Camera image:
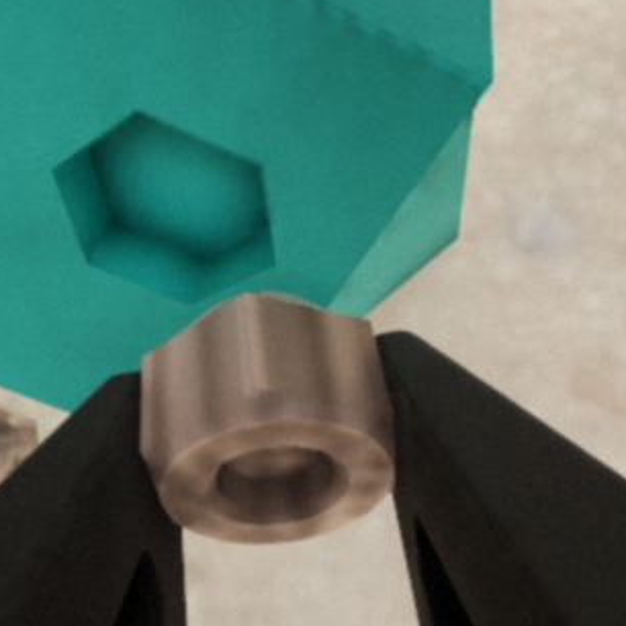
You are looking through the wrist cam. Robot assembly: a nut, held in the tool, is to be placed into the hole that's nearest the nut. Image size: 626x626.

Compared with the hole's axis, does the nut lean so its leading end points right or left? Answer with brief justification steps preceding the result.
Leading end at (259, 342)
10 mm back along its center line: (270, 431)
If it were straight, that would be at (238, 430)
The difference has a component of 29.6 px right
At about 11.91 px/mm, that's 29.6 / 11.91 = 2.5 mm
Its tail end leans asin(2.5 / 10) = 14° that way, so its leading end points left
So: Left
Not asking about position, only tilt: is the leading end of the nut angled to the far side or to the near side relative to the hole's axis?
Far side
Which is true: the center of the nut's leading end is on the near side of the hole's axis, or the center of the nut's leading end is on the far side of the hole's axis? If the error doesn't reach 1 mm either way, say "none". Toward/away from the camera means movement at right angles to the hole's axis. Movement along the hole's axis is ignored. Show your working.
Leading end at (259, 342), hole at (166, 219)
Gap along the axis ≈ 20.1 mm
Pushed straight in, it lands at (292, 205)
Its miss has a component of 53.2 px to the near side
Scale that way ≈ 6.84 px/mm
Offset = 53.2 / 6.84 = 7.8 mm
So: Near side
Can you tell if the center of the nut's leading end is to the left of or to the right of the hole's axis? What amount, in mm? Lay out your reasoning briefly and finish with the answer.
Leading end at (259, 342), hole at (166, 219)
Gap along the axis ≈ 20.1 mm
Pushed straight in, it lands at (292, 205)
Its miss has a component of 115.8 px right
Scale that way ≈ 9.0 px/mm
Offset = 115.8 / 9.0 = 12.9 mm
So: Right, 12.9 mm
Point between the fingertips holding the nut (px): (269, 408)
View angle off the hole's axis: 43 deg
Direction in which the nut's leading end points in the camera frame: [-0.08, -0.74, 0.66]
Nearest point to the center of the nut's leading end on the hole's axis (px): (114, 349)
